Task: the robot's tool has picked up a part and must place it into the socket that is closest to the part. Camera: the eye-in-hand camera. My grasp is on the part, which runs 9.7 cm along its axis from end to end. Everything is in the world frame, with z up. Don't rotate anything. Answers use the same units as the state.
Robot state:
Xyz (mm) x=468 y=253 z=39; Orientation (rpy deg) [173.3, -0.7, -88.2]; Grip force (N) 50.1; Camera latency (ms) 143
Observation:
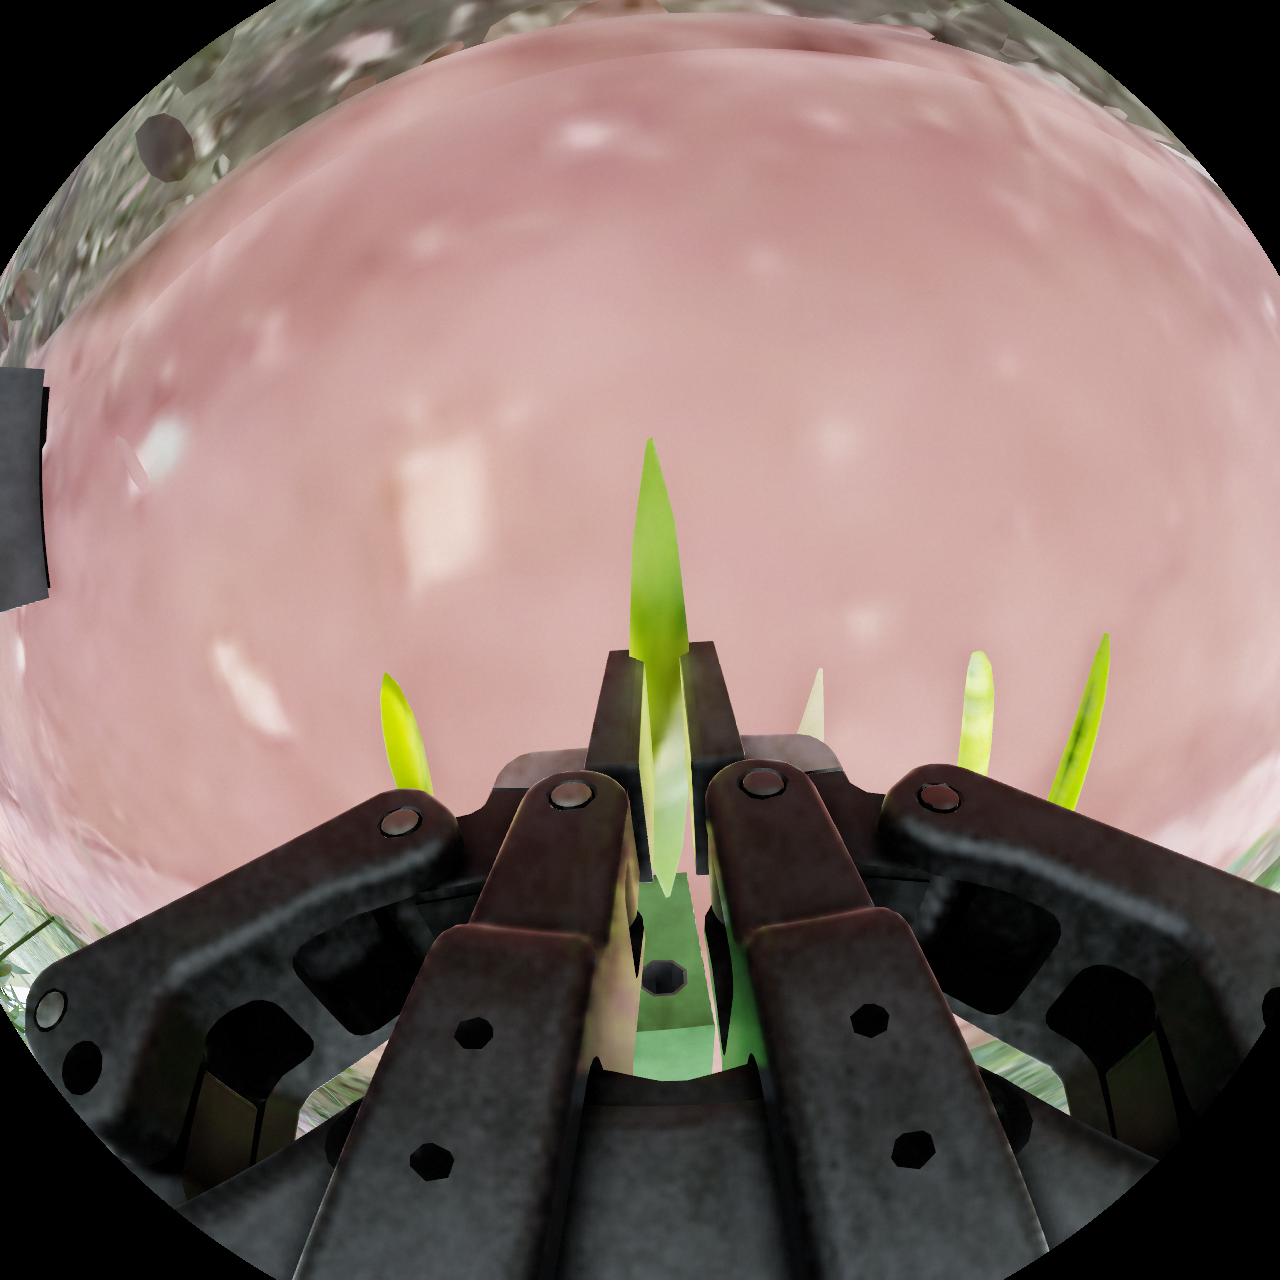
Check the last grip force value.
50.1 N
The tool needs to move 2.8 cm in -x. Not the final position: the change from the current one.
x=-28 y=0 z=0
